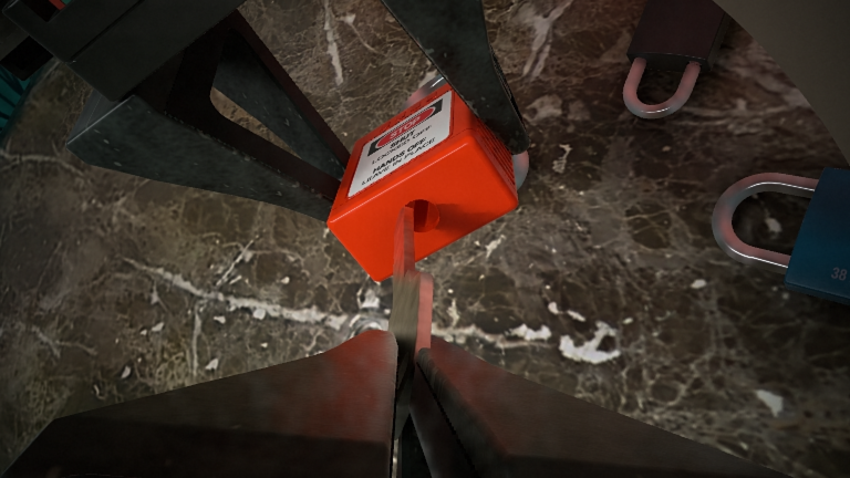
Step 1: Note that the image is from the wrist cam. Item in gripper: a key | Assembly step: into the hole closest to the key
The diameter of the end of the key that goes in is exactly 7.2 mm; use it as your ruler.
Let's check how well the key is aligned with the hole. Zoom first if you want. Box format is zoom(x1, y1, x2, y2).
zoom(340, 160, 500, 320)
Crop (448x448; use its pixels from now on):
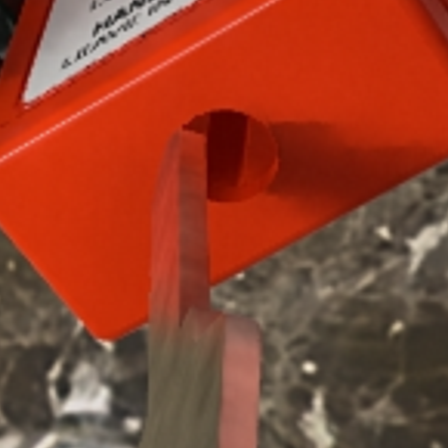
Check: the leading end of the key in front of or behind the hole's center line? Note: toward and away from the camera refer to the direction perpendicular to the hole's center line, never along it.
In front
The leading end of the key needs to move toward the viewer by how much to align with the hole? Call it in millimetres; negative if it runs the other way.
-1.7
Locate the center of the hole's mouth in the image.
(225, 156)
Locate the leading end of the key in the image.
(177, 153)
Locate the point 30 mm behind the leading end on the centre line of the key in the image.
(179, 389)
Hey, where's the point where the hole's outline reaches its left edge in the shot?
(172, 149)
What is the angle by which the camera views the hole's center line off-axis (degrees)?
30 degrees
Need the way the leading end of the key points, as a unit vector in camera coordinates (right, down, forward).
[-0.03, -0.52, 0.86]
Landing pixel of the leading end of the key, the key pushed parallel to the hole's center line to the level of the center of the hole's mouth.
(181, 131)
